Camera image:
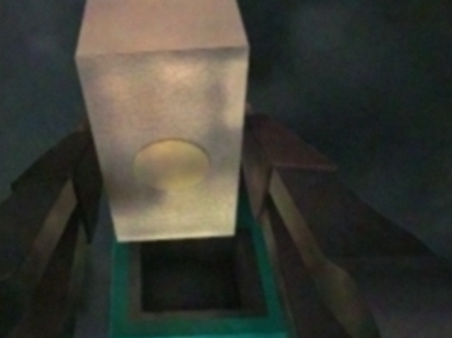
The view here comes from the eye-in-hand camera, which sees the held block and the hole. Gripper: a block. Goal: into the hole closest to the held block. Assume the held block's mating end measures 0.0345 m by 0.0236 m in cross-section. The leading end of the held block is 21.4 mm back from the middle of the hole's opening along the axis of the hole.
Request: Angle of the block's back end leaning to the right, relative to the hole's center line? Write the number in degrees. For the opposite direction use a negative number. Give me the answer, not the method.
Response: -6.1
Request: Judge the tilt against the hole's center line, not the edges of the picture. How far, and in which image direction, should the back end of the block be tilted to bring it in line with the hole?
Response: 6.1° to the right
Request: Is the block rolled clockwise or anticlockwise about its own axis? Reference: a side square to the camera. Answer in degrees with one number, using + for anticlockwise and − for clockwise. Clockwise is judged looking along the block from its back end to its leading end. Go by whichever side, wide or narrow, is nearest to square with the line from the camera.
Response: -1.2
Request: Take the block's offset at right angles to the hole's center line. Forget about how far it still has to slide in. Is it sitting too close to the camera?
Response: No
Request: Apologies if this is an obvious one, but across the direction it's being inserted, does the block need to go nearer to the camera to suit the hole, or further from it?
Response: nearer
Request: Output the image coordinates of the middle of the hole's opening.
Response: (194, 270)
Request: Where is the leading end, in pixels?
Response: (174, 204)
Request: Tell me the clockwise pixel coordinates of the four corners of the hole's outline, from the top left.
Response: (140, 237), (241, 235), (255, 308), (140, 312)
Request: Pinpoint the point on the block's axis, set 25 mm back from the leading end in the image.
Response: (170, 152)
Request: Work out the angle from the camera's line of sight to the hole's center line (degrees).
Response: 26.3
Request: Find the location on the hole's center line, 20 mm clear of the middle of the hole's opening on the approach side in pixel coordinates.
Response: (200, 239)
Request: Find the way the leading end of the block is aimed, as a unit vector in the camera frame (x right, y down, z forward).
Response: [0.05, 0.77, 0.64]
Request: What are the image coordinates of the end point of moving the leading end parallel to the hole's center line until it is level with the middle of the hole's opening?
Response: (170, 239)
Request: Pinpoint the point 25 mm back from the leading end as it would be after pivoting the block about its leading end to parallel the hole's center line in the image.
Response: (180, 153)
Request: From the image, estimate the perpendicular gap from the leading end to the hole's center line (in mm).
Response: 13.3
